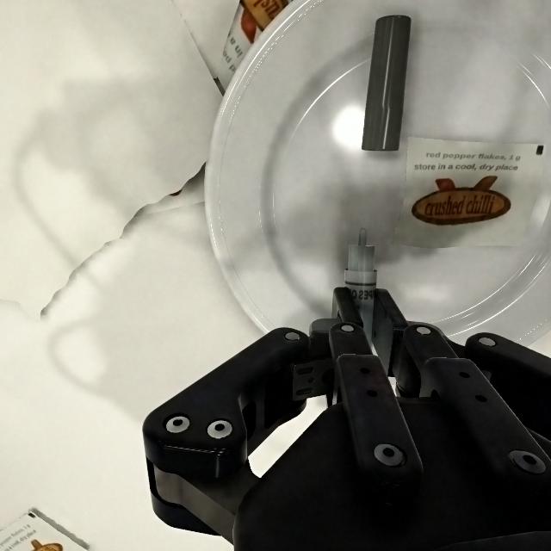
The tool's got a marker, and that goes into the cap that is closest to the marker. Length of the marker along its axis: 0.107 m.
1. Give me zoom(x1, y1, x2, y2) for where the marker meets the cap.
zoom(270, 90, 520, 340)
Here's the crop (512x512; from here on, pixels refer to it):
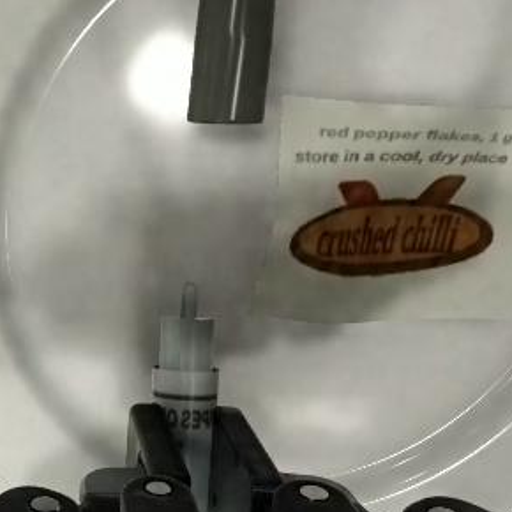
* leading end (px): [190, 281]
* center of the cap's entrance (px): [224, 122]
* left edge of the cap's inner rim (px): [193, 122]
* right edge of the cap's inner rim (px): [256, 123]
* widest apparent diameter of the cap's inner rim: 61 px
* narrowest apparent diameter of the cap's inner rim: 2 px
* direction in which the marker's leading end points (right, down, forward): [0.02, -0.99, -0.13]
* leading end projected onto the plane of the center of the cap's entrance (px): [205, 122]
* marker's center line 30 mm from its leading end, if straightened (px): [178, 411]

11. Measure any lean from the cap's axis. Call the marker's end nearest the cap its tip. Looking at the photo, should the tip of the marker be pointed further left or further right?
It should be pointed further right.

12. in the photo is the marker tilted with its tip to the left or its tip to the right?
left

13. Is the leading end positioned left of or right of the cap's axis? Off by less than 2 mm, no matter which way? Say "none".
left

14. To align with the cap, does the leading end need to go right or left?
right

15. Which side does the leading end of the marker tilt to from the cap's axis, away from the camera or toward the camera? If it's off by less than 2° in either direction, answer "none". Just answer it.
away

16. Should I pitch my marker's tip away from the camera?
No.
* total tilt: 13°
